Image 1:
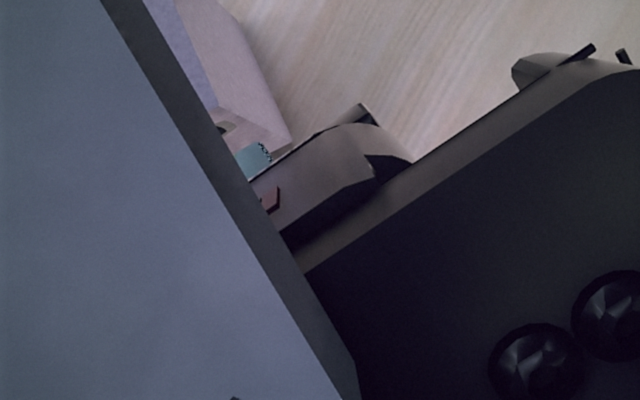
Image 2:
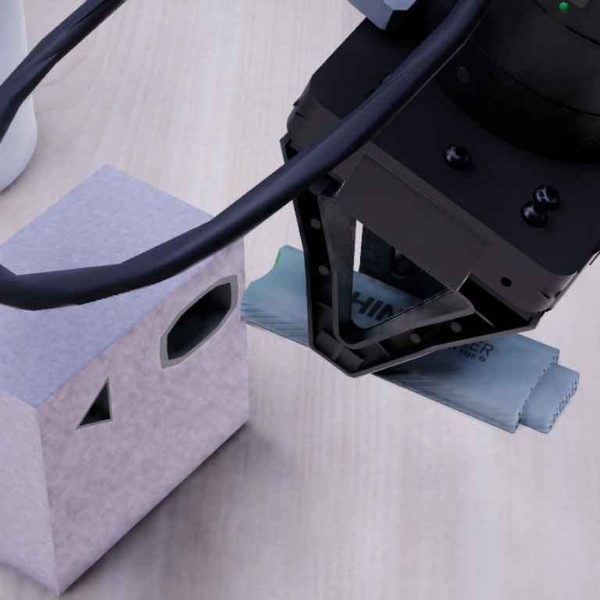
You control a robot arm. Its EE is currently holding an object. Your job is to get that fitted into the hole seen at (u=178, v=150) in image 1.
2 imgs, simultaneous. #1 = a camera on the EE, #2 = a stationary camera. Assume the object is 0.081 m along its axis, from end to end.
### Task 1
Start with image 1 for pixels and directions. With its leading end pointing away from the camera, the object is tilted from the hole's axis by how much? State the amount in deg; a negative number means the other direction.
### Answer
0
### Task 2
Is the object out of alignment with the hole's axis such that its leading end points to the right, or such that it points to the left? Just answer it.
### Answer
Left
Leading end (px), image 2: (264, 282)
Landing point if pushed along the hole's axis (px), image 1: (197, 124)
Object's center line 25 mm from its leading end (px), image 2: (353, 319)
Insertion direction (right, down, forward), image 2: [-0.80, -0.40, 0.45]
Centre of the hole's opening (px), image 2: (199, 321)
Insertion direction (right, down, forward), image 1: [-0.42, -0.90, 0.12]
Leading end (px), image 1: (218, 171)
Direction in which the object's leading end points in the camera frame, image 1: [-0.55, -0.83, 0.09]
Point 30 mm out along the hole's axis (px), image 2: (295, 370)
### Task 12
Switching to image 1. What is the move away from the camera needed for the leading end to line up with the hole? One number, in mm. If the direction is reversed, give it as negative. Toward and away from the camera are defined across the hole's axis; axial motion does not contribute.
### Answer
14.4
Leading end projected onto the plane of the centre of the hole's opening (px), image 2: (225, 263)
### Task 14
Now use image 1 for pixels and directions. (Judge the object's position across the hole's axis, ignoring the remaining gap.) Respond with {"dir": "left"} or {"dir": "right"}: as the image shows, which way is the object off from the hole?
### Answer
{"dir": "right"}
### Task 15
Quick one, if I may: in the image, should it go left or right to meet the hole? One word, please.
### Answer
left
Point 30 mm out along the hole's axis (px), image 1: (226, 258)
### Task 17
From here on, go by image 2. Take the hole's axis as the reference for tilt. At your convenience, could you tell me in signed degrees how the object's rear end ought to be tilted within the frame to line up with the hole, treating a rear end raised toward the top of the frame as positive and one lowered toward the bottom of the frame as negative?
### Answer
-4°
